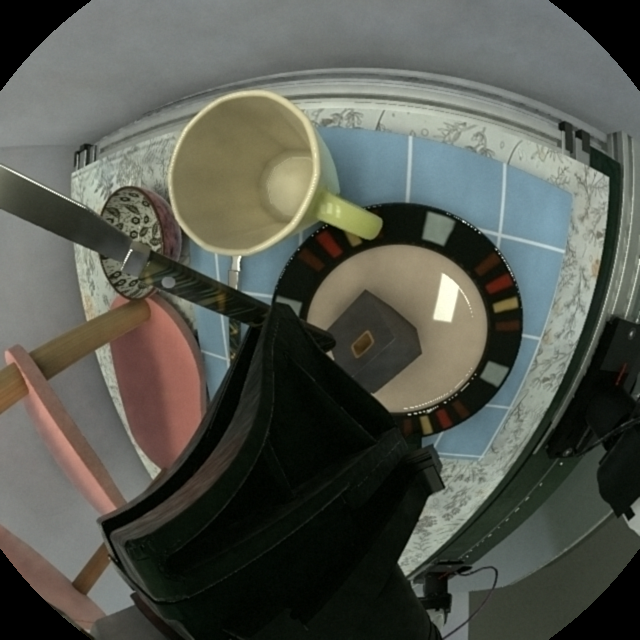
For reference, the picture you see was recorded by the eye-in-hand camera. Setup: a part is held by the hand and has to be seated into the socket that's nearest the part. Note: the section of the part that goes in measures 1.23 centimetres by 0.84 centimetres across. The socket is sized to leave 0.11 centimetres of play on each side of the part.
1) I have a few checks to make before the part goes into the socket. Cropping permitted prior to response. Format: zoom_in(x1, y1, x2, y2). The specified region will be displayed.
zoom_in(290, 310, 390, 410)
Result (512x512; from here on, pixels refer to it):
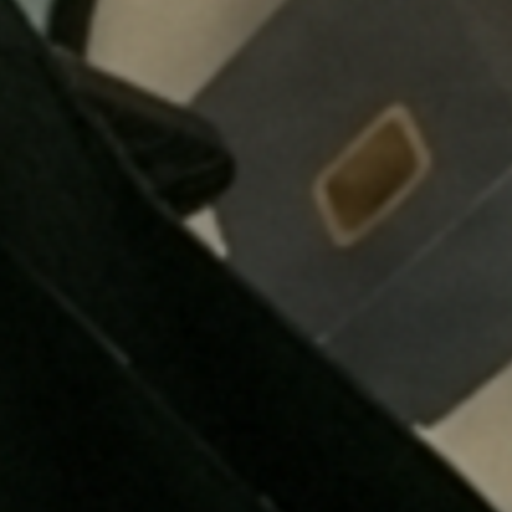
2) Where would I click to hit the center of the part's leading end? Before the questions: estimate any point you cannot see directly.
(208, 178)
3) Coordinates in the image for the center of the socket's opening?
(370, 176)
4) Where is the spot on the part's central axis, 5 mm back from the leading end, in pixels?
(184, 168)
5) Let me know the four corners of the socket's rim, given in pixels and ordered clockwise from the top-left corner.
(321, 183), (394, 112), (423, 168), (346, 240)
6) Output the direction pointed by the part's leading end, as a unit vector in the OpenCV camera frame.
[0.62, 0.31, 0.72]
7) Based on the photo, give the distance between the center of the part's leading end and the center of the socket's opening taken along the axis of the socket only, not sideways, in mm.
22 mm
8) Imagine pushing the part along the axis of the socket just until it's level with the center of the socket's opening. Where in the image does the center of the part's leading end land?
(331, 229)
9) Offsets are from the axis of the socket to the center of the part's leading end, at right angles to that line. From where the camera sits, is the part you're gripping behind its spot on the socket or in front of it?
Behind
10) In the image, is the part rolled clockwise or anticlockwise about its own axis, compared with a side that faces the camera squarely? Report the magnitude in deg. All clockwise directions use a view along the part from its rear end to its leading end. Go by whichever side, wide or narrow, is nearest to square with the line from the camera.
Clockwise, 33.8°
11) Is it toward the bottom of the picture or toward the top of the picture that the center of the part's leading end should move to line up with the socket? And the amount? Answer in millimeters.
Up, 9 mm
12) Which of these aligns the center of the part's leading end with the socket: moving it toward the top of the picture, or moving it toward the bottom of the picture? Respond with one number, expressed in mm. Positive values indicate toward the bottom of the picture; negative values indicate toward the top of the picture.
-9
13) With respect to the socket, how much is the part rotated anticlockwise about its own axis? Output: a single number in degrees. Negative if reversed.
-0.1
